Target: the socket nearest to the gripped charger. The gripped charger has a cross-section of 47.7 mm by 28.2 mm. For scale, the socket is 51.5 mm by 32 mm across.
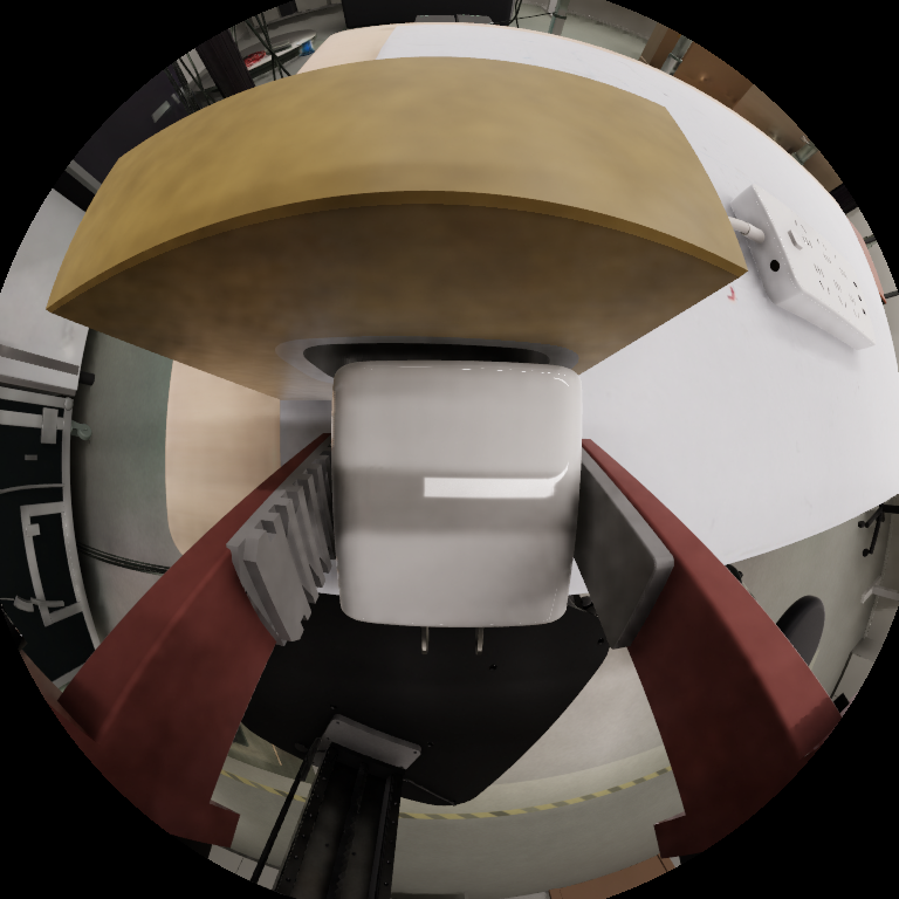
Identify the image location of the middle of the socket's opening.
[426, 367]
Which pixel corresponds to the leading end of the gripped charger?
[457, 372]
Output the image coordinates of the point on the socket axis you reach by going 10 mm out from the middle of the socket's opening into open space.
[424, 411]
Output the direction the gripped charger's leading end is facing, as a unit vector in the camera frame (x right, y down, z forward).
[0.02, -1.00, -0.04]
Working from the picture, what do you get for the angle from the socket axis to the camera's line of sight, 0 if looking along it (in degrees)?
74
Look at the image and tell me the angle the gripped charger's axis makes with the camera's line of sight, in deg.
79
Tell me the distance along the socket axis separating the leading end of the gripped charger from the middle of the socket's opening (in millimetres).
2
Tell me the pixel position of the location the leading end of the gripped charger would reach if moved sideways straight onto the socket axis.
[425, 378]
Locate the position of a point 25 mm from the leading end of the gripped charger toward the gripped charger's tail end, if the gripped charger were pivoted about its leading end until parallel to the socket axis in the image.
[453, 495]
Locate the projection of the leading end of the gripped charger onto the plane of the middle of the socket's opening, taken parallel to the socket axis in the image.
[457, 361]
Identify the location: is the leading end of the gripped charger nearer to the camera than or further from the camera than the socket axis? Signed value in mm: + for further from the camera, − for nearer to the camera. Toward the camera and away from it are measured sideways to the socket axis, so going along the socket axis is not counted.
-6
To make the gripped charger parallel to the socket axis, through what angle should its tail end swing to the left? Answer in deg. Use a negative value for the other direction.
1
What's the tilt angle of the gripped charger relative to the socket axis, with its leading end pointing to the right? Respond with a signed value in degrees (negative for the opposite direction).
-1
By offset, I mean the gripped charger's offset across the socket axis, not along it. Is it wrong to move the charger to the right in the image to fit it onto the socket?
Yes
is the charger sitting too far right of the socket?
yes
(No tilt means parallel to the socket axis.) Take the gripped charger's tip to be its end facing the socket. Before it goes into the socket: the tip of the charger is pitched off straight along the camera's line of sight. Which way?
Toward the lens
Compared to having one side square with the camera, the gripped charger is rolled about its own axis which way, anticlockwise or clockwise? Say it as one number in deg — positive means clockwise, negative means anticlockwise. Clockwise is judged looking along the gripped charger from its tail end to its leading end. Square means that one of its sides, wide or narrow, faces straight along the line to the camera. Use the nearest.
1
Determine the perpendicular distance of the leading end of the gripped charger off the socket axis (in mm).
9
